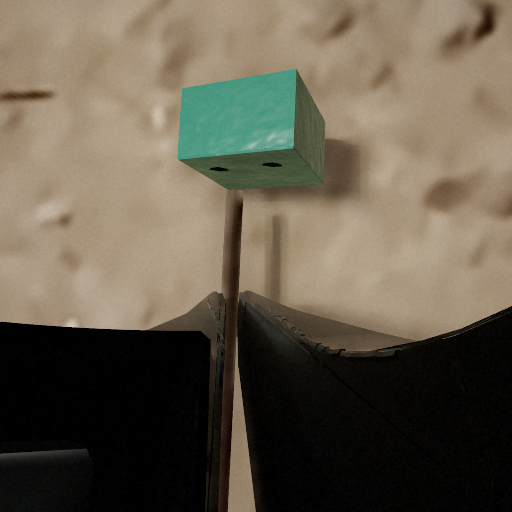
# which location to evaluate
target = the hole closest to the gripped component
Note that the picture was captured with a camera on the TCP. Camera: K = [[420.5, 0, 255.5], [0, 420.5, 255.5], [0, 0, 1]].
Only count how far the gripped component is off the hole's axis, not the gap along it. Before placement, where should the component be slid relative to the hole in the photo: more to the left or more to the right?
It should be slid more to the left.
